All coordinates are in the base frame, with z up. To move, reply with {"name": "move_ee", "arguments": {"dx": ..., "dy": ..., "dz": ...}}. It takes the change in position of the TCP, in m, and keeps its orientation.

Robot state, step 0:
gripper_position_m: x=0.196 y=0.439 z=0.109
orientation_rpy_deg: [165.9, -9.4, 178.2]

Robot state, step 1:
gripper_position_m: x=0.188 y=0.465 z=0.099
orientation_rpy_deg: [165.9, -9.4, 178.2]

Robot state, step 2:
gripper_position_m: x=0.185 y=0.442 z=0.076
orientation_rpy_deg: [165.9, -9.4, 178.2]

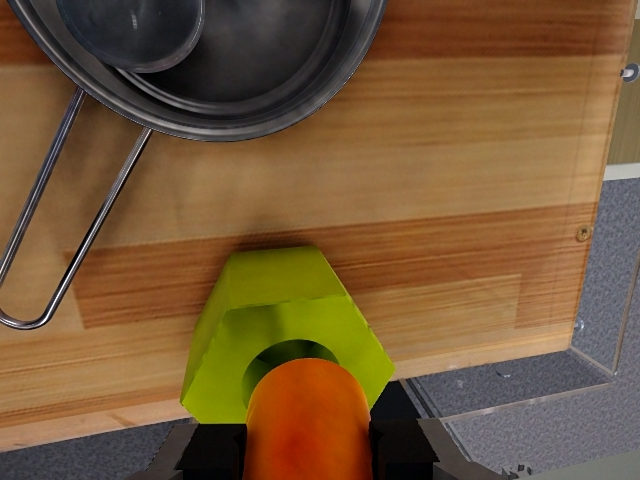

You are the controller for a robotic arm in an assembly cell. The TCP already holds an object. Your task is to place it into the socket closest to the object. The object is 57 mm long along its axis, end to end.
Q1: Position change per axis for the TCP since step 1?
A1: x=-0.003 y=-0.023 z=-0.023

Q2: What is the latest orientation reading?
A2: [165.9, -9.4, 178.2]

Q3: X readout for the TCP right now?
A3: 0.185

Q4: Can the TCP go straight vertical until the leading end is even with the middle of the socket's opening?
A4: {"name": "move_ee", "arguments": {"dx": 0.000, "dy": 0.000, "dz": -0.019}}

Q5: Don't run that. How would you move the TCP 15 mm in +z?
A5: {"name": "move_ee", "arguments": {"dx": 0.000, "dy": 0.000, "dz": 0.015}}
